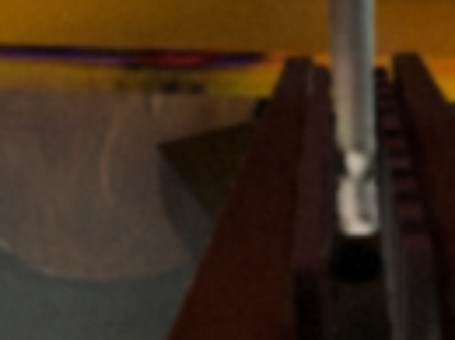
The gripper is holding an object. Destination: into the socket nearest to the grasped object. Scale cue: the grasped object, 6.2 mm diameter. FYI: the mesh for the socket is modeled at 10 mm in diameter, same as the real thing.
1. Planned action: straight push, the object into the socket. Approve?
Not yet. Tilt the object's tail end 4° right and 11° toward the camera, pivoting on its leading end. Then guide it straight in.
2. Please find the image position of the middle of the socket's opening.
[353, 262]
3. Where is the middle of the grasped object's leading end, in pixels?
[359, 227]
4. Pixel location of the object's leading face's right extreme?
[379, 226]
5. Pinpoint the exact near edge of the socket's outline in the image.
[352, 284]
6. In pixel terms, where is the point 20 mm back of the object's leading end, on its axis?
[354, 102]
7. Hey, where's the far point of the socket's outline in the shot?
[354, 242]
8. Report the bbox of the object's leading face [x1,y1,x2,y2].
[338, 218, 379, 236]
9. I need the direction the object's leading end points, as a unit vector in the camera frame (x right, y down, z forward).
[0.04, 0.96, 0.27]
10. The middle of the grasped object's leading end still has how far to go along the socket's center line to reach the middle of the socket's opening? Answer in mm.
7.2 mm
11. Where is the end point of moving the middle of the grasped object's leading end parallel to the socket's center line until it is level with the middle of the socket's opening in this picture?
[357, 263]
